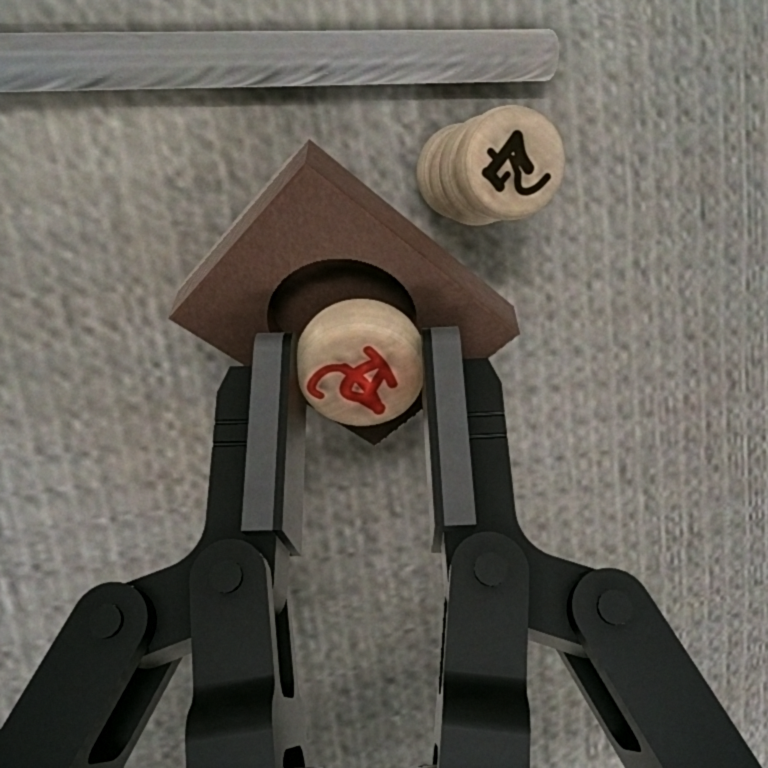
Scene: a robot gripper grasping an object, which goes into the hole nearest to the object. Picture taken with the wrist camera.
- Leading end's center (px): [361, 347]
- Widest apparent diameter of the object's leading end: 119 px
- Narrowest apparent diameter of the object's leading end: 99 px
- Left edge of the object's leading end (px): [301, 343]
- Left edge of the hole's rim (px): [266, 318]
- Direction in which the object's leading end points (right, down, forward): [0.00, -0.60, 0.80]
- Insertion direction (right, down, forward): [0.00, -0.67, 0.75]
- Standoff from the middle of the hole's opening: 5.7 mm
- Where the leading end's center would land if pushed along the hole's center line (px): [362, 329]
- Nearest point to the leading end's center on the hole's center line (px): [340, 340]
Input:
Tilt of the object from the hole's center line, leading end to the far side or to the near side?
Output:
Far side
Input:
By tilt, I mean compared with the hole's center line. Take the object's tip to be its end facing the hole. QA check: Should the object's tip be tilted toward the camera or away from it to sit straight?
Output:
The tip should be tilted 5° toward the camera.
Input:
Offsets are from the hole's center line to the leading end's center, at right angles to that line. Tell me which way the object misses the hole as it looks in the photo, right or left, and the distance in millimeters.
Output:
Right, 4.2 millimeters
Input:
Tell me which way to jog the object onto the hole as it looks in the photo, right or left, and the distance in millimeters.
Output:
Left, 4.2 millimeters
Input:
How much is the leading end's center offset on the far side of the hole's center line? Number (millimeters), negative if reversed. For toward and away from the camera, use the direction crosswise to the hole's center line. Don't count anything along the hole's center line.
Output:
1.5
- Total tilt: 5 degrees
